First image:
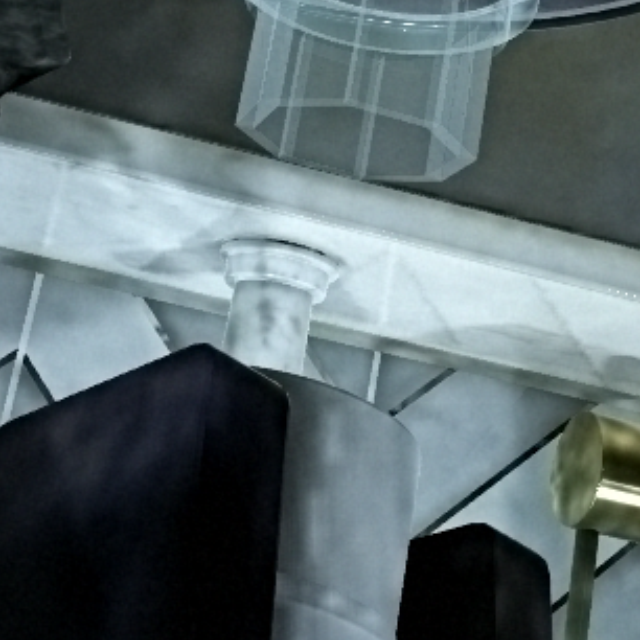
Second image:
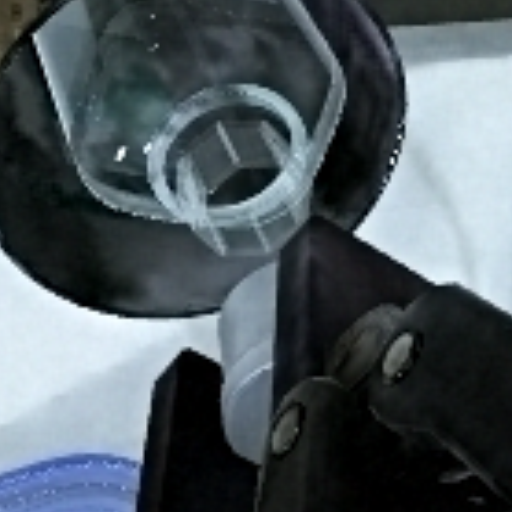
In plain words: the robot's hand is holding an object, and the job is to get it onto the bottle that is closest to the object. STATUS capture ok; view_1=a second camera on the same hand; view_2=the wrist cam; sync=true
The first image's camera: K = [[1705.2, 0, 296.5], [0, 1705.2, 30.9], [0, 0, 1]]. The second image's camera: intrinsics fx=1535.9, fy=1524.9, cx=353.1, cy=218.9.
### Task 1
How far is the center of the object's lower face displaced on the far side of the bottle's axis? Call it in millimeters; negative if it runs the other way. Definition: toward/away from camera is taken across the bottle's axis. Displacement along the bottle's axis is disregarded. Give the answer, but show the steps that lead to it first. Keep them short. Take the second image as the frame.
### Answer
The second image: leading end at (305, 321), bottle at (253, 208)
The first image: leading end at (257, 431), bottle at (354, 142)
Let g be the gap along the axis, d the offset away from the second image's camera, and s the offset to the right in the second image
s ≈ -0.4 mm
In the second image it looks 16.5 mm out along the axis: 0.63 g + 0.78 d = 16.5
In the first image it looks 21.0 mm out along the axis: 0.94 g + 0.06 d + 0.32 s = 21.0
Solving: g = 22.3 mm, d = 3.2 mm
Answer: +3.2
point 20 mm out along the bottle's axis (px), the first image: (309, 408)
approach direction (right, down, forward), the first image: [0.17, -0.91, 0.38]
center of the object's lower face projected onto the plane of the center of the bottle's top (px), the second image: (259, 226)
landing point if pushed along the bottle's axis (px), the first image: (310, 136)

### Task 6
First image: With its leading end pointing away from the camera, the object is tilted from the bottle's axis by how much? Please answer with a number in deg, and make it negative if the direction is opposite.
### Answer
+12

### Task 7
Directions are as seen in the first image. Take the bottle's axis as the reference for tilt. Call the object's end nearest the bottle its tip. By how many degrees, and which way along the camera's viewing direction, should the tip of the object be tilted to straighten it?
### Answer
12° toward the camera
